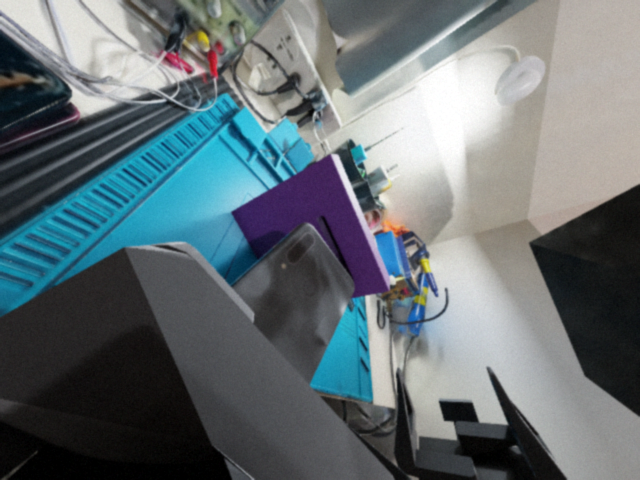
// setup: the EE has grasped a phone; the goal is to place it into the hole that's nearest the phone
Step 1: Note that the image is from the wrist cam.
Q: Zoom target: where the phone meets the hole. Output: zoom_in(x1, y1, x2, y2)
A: zoom_in(180, 120, 410, 350)
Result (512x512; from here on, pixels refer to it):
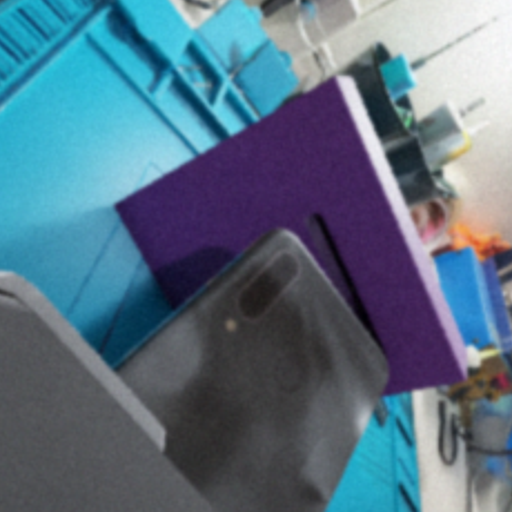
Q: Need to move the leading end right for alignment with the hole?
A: No
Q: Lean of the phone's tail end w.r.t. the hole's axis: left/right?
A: Left
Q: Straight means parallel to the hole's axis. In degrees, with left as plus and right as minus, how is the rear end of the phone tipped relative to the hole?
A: +9°
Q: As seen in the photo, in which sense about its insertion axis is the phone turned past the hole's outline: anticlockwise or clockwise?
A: anticlockwise
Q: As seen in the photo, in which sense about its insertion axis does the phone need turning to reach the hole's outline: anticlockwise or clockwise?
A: clockwise
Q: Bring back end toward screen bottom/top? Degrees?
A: Toward screen top, 13°
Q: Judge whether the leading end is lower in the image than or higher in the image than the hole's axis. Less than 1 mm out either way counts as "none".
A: Higher
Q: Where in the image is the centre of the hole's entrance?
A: [347, 292]
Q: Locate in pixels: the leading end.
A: [336, 298]
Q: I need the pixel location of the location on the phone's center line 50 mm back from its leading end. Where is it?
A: [267, 393]
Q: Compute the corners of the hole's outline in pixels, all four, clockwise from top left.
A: [302, 218], [319, 211], [389, 361], [372, 365]
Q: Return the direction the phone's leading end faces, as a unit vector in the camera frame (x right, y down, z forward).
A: [0.47, -0.54, 0.70]
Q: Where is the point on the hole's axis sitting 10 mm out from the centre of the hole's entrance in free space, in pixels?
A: [341, 301]
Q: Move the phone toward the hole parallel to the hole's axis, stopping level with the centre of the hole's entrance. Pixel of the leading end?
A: [351, 276]
